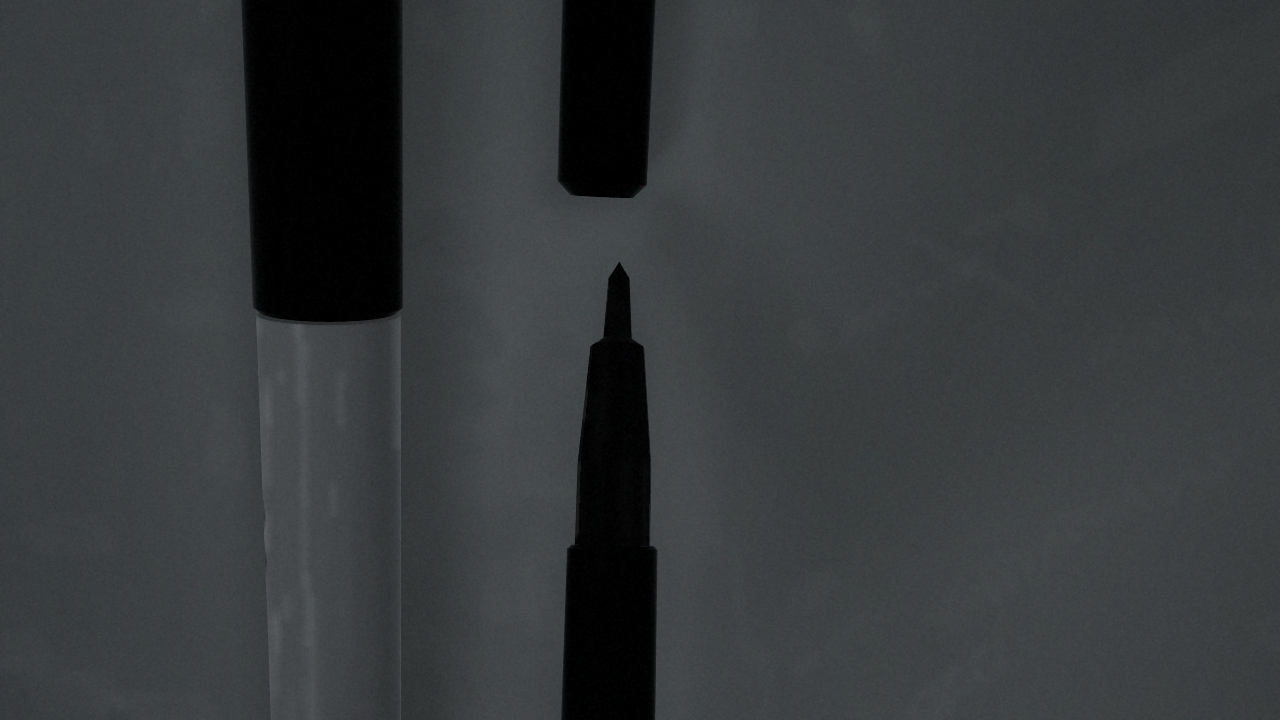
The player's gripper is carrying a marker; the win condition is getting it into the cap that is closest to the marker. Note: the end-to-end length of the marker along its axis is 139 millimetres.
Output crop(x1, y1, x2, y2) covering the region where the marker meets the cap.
crop(440, 10, 910, 480)
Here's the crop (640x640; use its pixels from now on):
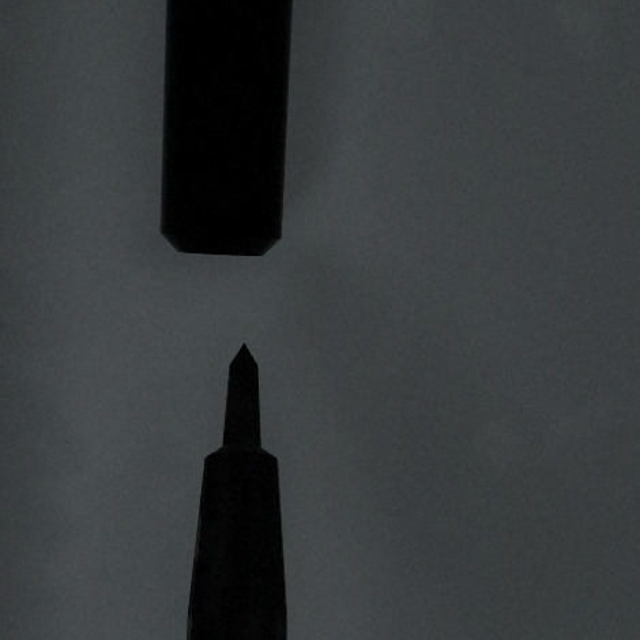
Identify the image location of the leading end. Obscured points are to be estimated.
(244, 342)
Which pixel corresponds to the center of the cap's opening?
(220, 253)
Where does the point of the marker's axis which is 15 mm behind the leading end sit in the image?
(240, 520)
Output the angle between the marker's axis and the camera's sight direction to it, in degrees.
72
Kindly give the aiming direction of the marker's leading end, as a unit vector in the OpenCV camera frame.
[0.02, -0.98, 0.21]
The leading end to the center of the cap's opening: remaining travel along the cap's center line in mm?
7.2 mm
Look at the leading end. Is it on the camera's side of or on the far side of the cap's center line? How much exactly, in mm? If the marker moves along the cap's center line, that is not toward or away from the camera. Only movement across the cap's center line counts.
Hard to tell from this view: somewhere between 10.0 mm to the camera's side and 11.0 mm to the far side. I'd look again from closer, or from another side.
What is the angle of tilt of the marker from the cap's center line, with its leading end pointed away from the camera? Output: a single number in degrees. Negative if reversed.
24
